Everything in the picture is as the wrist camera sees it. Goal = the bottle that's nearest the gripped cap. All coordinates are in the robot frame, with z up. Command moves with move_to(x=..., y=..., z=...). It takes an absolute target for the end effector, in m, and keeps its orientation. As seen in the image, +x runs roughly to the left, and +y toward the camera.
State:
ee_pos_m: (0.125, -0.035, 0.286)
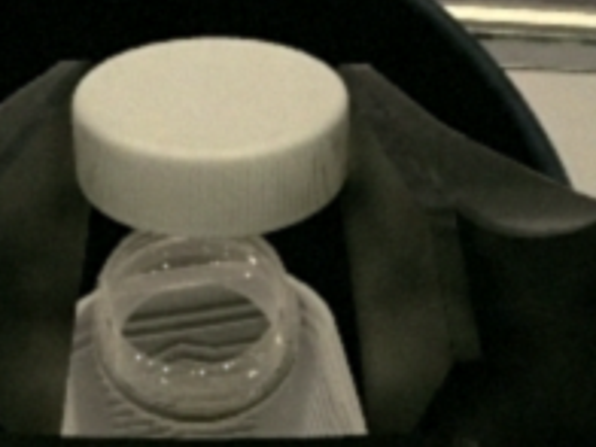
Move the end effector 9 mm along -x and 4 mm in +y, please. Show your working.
Now at (0.125, -0.035, 0.286)
Move by (-0.009, 0.004, 0.000)
x: 0.125 - 0.009 = 0.116
y: -0.035 + 0.004 = -0.031
z: 0.286 + 0.000 = 0.286
So: move_to(x=0.116, y=-0.031, z=0.286)
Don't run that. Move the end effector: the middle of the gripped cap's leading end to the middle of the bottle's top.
move_to(x=0.129, y=-0.037, z=0.246)
